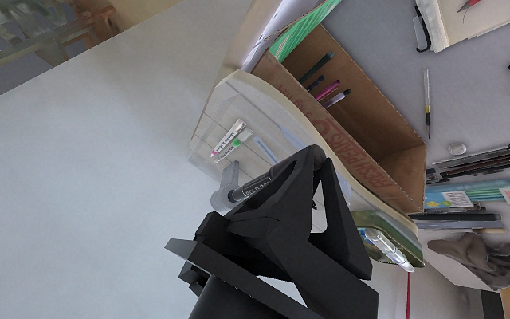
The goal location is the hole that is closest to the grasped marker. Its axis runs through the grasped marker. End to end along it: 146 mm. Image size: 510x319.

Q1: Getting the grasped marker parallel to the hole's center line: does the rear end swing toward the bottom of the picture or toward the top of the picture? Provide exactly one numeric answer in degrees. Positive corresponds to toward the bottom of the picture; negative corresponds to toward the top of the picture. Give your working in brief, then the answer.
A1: Leading end at (236, 195)
50 mm back along its center line: (254, 186)
If it were straight, that would be at (253, 189)
The difference has a component of 2.5 px toward the top of the picture
At about 0.89 px/mm, that's 2.5 / 0.89 = 2.8 mm
Its rear end leans asin(2.8 / 50) = 3° that way, so its leading end points toward the bottom of the picture
=> 3

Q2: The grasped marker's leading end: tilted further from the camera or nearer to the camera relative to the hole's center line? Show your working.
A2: If it were straight, the grasped marker would be seen about 24° from end-on
It's seen about 28° from end-on
Its rear end leans 28 - 24 = 4° further from the camera, so its leading end points nearer to the camera
=> nearer

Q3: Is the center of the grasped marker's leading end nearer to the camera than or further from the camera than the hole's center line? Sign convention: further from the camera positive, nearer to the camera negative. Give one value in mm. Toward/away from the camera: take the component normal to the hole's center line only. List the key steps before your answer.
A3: Leading end at (236, 195), hole at (233, 196)
Gap along the axis ≈ 16.2 mm
Pushed straight in, it lands at (231, 197)
Its miss has a component of 2.1 px nearer to the camera
Scale that way ≈ 0.66 px/mm
Offset = 2.1 / 0.66 = 3.2 mm
=> -3.2
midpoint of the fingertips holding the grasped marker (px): (314, 155)
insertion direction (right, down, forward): [-0.47, 0.29, 0.83]
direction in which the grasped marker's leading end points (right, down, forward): [-0.51, 0.36, 0.79]
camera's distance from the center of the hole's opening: 28.3 cm
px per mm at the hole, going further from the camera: 0.7
